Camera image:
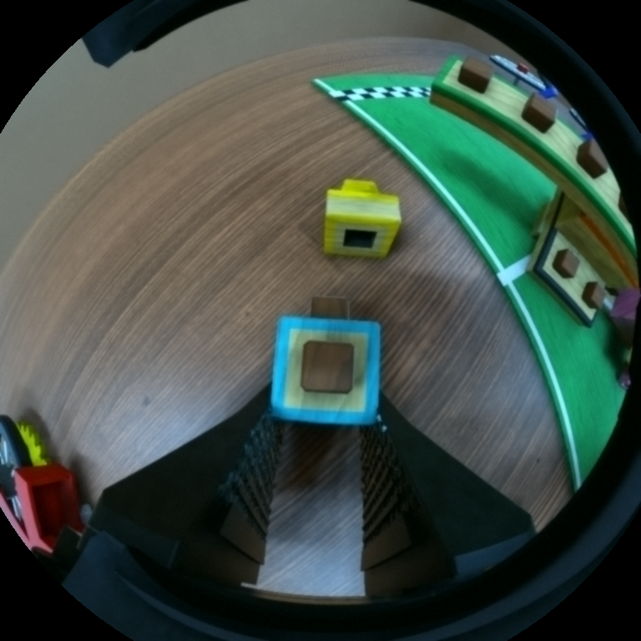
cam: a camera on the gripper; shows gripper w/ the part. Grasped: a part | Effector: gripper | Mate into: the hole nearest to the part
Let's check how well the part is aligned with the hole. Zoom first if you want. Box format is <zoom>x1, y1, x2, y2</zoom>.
<zoom>190, 150, 480, 440</zoom>
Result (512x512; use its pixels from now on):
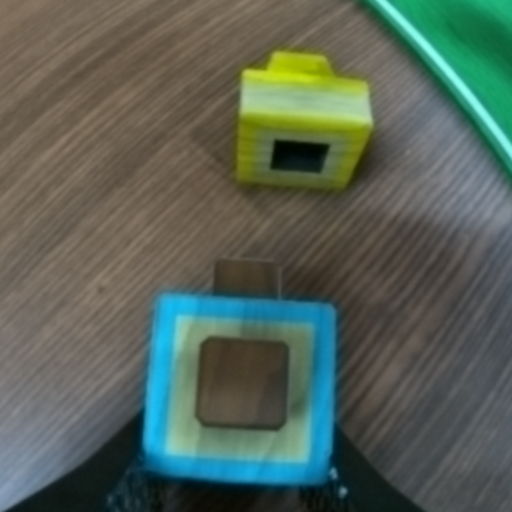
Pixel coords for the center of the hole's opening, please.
(299, 157)
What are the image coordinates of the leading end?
(246, 267)
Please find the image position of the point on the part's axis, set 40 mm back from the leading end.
(235, 460)
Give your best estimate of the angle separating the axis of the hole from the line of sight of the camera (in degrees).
56°
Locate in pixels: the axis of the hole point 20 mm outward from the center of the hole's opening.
(299, 227)
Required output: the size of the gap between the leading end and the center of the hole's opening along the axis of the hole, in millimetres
33.4 mm
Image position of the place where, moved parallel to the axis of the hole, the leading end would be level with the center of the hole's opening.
(252, 140)
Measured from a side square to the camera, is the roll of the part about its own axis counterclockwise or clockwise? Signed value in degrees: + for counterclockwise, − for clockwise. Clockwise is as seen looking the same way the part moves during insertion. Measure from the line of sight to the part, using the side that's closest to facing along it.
-1
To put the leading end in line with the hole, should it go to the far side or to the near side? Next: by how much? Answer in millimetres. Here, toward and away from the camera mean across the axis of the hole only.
far side, 7.2 mm
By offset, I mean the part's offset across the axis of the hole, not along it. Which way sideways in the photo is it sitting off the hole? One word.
left
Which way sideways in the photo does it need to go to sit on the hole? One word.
right
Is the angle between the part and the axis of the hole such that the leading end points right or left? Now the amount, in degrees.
0°
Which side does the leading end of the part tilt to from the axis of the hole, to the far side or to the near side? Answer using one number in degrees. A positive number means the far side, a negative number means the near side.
0
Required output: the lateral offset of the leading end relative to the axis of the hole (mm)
13.6 mm
